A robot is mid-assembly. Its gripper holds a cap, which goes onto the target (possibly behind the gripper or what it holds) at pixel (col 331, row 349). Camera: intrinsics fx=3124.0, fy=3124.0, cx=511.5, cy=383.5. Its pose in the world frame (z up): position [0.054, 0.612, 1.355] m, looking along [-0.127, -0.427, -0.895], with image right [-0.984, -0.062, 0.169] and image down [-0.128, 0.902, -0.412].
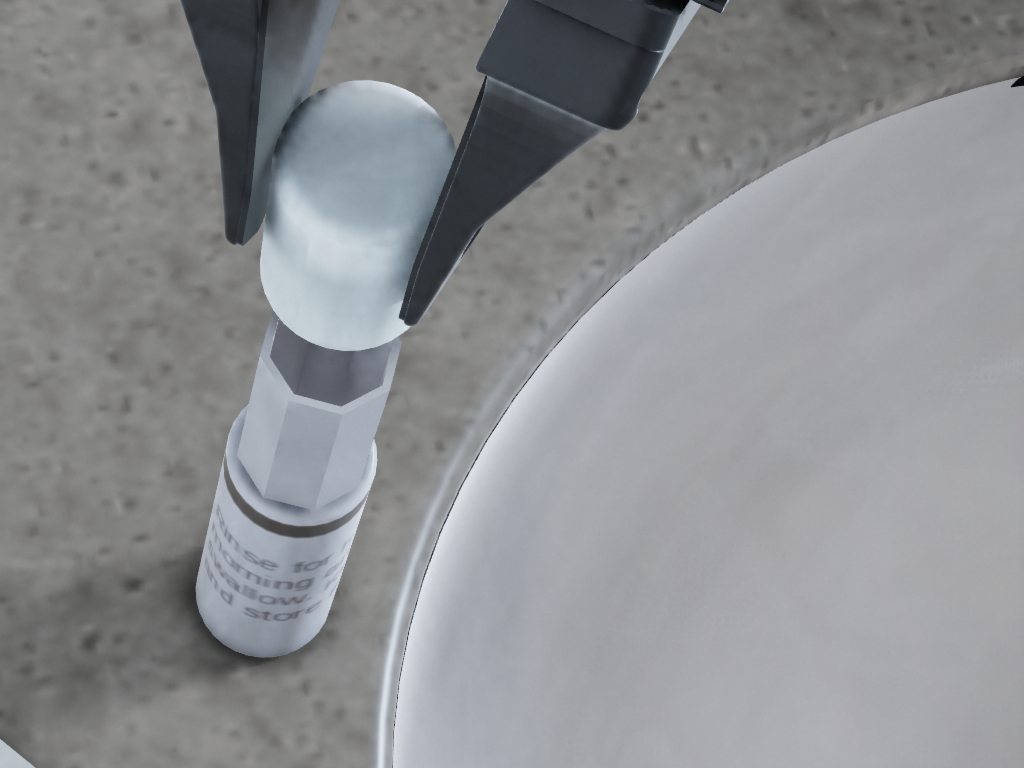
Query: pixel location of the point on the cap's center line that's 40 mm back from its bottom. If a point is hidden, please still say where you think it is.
[364, 176]
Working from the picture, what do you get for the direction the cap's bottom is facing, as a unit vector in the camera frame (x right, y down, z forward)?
[-0.12, 0.36, 0.93]
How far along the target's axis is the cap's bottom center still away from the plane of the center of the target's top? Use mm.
4.4 mm
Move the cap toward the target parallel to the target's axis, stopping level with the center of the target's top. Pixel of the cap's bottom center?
[343, 286]
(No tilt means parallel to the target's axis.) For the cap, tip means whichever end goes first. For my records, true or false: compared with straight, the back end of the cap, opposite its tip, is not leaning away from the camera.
True
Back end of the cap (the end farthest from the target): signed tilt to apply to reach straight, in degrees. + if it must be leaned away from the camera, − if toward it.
4°
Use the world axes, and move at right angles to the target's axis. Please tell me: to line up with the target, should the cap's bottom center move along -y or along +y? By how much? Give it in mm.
+y, 12.3 mm
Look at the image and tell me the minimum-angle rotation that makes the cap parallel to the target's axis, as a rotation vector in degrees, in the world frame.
[4, -3, 0]
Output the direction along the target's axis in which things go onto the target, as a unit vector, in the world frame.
[0.00, 0.00, -1.00]
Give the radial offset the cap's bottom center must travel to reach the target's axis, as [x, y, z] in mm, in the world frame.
[1.0, 12.3, 0.0]
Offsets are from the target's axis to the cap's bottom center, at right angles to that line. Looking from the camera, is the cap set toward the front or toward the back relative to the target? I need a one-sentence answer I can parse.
It is set toward the back.
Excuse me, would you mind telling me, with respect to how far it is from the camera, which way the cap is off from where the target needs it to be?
Too far from the camera
